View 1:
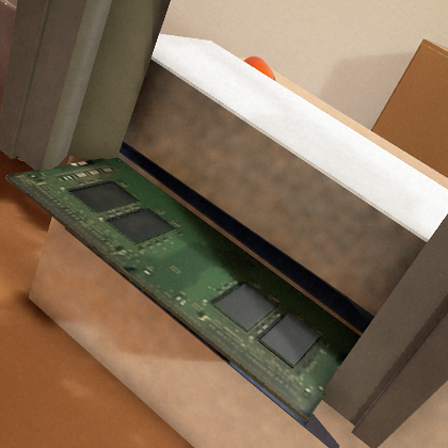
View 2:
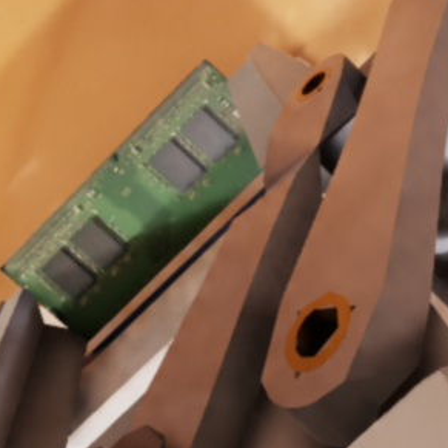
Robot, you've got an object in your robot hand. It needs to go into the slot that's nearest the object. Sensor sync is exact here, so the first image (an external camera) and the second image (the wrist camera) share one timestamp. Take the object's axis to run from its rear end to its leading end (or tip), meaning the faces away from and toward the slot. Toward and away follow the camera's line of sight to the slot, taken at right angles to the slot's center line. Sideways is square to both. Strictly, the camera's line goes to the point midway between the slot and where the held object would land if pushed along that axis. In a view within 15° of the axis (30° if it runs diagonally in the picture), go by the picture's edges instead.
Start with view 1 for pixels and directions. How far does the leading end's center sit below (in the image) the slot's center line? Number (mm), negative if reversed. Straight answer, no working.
2

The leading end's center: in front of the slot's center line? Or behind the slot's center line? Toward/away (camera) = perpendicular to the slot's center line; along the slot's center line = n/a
behind

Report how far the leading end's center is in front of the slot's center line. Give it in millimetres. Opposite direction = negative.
-1

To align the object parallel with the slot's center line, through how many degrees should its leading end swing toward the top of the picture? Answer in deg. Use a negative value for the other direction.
-1

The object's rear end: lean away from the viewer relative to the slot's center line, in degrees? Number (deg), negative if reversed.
0

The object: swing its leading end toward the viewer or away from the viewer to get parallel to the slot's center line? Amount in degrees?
0°
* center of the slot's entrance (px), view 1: x=237, y=228
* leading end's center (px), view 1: x=230, y=241
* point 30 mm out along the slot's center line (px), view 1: x=145, y=270
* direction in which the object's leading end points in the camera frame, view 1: [0.43, -0.23, 0.87]
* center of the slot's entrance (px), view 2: x=198, y=254
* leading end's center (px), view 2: x=187, y=244
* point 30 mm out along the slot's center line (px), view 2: x=107, y=168
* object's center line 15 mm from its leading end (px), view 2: x=142, y=203
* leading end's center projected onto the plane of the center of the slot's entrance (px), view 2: x=195, y=252
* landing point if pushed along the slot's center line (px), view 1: x=236, y=238
